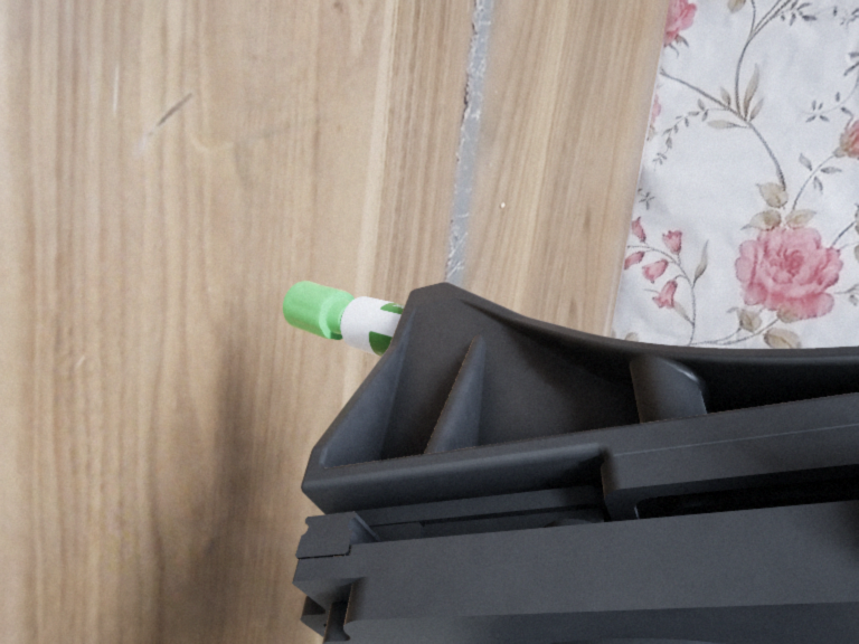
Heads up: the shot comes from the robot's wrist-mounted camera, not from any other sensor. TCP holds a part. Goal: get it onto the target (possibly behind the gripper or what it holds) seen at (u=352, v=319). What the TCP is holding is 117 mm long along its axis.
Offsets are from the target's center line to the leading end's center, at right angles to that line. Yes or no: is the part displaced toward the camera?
No

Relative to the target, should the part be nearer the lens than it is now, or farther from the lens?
Nearer
